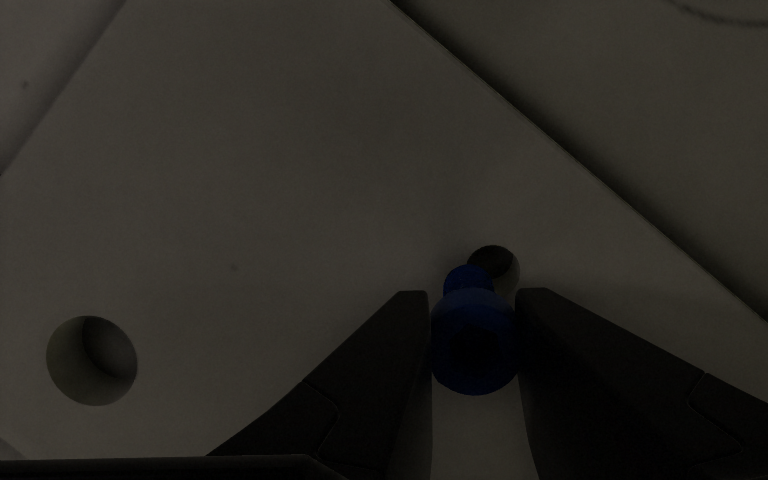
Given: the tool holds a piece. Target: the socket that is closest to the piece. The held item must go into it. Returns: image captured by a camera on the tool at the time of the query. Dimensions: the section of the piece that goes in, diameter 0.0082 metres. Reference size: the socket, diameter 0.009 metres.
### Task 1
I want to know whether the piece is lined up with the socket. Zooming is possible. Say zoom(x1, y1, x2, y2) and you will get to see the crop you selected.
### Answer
zoom(370, 210, 570, 410)
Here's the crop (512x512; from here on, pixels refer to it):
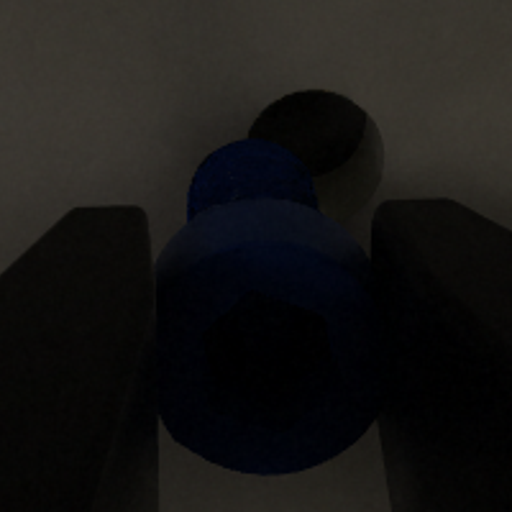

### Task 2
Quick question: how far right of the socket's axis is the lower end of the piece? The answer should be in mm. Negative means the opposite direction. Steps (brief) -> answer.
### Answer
Leading end at (251, 196), socket at (313, 158)
Gap along the axis ≈ 2.1 mm
Pushed straight in, it lands at (250, 189)
Its miss has a component of 62.4 px left
Scale that way ≈ 15.3 px/mm
Offset = 62.4 / 15.3 = 4.1 mm
=> -4.1

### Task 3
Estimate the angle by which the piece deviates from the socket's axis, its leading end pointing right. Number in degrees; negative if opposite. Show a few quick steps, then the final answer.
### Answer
Leading end at (251, 196)
20 mm back along its center line: (261, 305)
If it were straight, that would be at (259, 281)
The difference has a component of 3.1 px right
At about 18.26 px/mm, that's 3.1 / 18.26 = 0.2 mm
Its back end leans asin(0.2 / 20) = 1° that way, so its leading end points left
=> -1

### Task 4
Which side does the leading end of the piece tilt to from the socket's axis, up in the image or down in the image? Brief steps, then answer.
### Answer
Leading end at (251, 196)
20 mm back along its center line: (261, 305)
If it were straight, that would be at (259, 281)
The difference has a component of 24.6 px down in the image
At about 17.53 px/mm, that's 24.6 / 17.53 = 1.4 mm
Its back end leans asin(1.4 / 20) = 4° that way, so its leading end points up in the image
=> up

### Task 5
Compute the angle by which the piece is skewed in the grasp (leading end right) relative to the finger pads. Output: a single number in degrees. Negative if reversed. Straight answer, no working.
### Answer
+3

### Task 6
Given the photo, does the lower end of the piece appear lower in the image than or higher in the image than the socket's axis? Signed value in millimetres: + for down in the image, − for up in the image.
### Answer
+2.2

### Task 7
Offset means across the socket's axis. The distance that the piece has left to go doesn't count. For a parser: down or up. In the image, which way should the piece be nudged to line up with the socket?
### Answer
up

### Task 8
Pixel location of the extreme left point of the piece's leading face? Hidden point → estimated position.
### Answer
(186, 195)

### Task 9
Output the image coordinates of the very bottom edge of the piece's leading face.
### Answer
(250, 257)

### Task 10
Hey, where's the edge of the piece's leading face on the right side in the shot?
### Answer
(316, 198)

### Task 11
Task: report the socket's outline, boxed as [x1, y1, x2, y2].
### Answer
[245, 91, 382, 225]

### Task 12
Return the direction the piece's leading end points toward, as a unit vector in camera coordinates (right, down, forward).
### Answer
[0.08, -0.24, 0.97]
